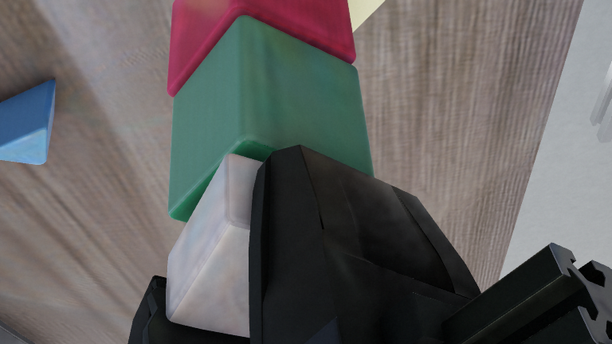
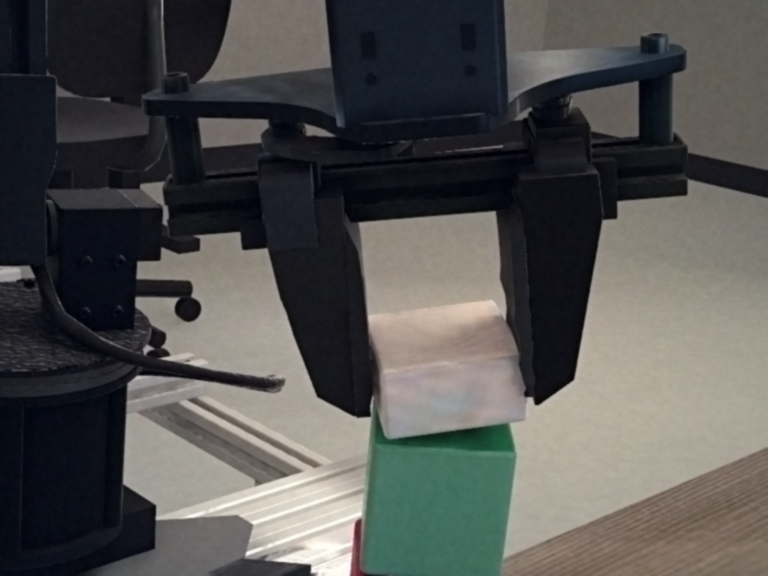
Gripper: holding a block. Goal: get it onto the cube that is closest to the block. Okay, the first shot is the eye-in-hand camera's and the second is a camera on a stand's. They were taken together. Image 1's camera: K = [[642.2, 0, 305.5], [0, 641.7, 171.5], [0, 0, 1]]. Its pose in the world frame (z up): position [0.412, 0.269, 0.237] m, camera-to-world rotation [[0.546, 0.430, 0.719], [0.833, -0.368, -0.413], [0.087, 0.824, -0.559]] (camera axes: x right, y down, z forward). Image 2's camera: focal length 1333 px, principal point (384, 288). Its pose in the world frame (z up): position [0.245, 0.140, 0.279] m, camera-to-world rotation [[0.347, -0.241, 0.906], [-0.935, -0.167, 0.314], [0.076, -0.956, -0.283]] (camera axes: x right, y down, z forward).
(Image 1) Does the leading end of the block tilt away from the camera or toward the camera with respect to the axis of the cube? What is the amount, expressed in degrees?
Away, 11°
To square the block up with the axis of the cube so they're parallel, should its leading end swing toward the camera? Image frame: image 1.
Yes
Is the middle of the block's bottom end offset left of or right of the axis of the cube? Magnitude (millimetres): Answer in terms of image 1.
Right, 0.2 mm
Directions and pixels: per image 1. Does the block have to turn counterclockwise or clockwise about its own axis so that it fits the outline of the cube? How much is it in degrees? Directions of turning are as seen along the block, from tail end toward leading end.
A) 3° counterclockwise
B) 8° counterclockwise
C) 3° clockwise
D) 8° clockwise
D
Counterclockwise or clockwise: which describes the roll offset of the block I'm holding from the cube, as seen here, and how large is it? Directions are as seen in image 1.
Counterclockwise, 8°.
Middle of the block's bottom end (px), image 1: (273, 225)
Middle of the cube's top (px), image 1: (271, 202)
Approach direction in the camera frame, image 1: [-0.09, -0.82, 0.56]
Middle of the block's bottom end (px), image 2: (443, 398)
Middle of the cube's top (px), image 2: (442, 420)
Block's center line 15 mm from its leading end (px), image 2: (439, 333)
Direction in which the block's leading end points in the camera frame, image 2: [0.08, 0.92, 0.38]
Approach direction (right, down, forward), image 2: [-0.08, 0.96, 0.28]
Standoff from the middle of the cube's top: 4.9 mm
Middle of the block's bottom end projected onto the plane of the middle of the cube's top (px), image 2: (441, 420)
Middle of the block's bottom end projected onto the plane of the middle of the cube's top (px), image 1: (272, 202)
